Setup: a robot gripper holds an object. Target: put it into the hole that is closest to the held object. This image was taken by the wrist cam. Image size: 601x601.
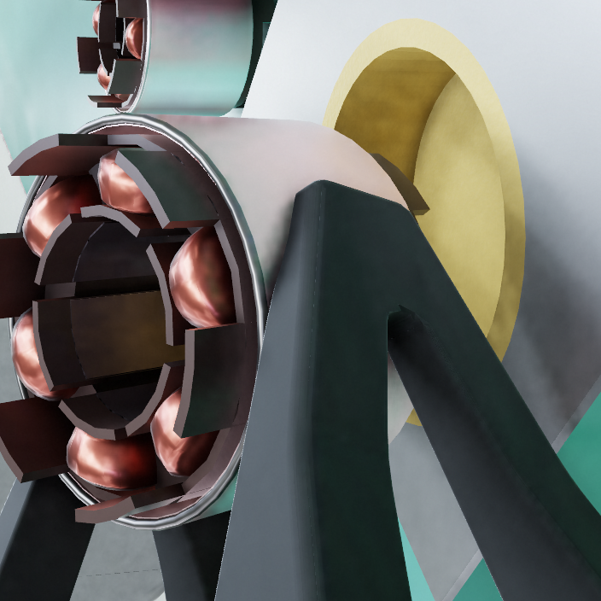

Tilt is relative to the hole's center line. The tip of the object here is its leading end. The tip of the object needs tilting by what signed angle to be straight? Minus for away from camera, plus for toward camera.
+21°
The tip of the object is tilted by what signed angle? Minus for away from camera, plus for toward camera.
-21°
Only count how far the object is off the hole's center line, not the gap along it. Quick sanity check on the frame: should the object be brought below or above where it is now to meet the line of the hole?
Above
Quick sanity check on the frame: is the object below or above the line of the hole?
Below
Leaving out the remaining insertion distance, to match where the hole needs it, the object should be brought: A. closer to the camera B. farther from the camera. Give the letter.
B
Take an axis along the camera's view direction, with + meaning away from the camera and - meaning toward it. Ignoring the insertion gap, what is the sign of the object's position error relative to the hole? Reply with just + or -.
-
